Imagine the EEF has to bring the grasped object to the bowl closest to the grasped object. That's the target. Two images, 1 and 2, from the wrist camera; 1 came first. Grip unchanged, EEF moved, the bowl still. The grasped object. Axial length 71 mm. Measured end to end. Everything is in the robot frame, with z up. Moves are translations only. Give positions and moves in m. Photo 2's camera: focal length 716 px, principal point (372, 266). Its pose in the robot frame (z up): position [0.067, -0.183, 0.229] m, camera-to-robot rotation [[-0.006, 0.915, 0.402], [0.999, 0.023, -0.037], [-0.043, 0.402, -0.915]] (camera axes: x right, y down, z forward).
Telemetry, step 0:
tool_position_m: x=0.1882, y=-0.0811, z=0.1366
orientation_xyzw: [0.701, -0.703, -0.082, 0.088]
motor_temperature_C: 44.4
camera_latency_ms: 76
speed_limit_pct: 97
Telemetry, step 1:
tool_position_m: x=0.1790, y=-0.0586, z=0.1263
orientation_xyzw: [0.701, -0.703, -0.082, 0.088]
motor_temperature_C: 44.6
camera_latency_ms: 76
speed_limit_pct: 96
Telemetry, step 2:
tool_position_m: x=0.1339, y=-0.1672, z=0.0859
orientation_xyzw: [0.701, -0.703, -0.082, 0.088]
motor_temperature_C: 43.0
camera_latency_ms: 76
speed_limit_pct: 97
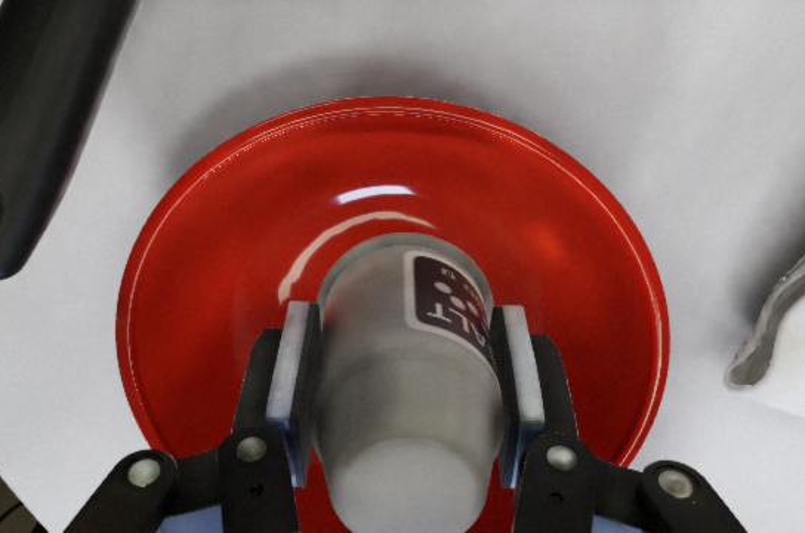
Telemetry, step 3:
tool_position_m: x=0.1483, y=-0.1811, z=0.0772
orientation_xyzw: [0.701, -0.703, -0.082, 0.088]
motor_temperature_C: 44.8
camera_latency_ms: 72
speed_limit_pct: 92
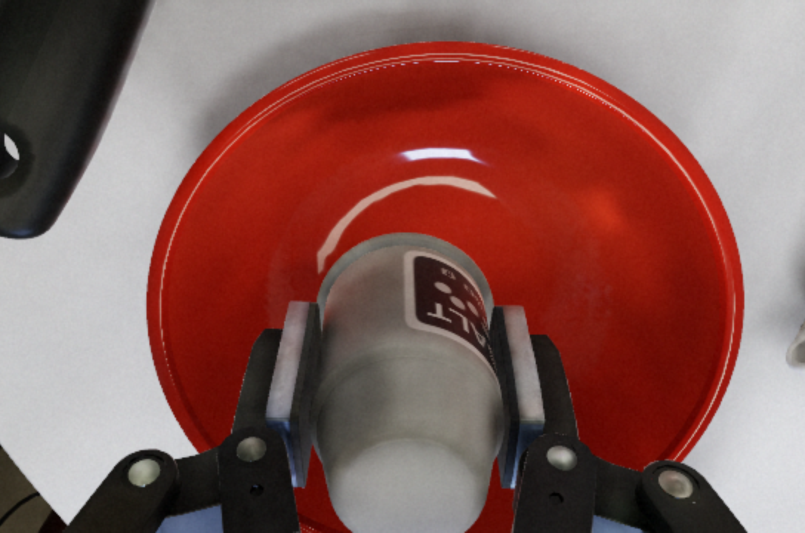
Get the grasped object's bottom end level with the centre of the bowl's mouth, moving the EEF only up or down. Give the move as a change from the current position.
x=0.0000, y=0.0000, z=-0.0023
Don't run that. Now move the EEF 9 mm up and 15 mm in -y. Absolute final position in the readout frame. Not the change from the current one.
x=0.1483, y=-0.1961, z=0.0862
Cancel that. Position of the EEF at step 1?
x=0.1790, y=-0.0586, z=0.1263
